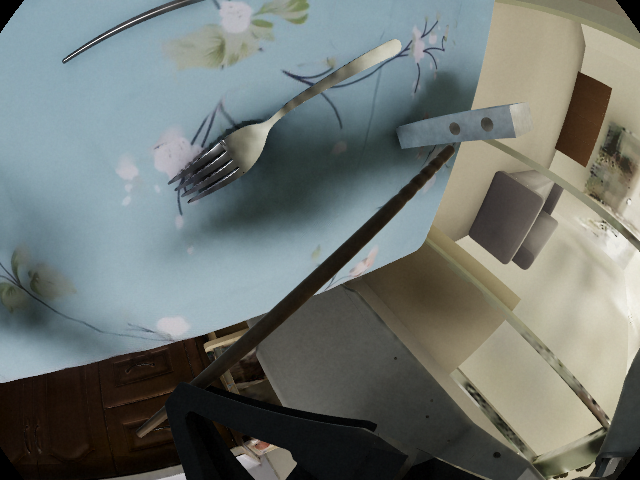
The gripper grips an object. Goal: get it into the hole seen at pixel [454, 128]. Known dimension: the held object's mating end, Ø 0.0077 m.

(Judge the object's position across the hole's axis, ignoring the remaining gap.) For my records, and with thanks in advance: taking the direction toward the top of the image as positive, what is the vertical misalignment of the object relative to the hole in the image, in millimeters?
-12.5 mm

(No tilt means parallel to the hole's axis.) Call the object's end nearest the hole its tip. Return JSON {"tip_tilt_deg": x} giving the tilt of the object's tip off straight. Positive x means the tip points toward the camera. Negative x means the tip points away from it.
{"tip_tilt_deg": -5.2}

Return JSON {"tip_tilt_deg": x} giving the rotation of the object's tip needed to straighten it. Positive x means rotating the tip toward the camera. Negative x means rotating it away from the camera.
{"tip_tilt_deg": 5.2}

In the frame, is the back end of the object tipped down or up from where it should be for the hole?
down

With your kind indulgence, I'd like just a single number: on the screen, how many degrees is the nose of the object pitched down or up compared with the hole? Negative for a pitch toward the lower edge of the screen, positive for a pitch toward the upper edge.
+12.4°
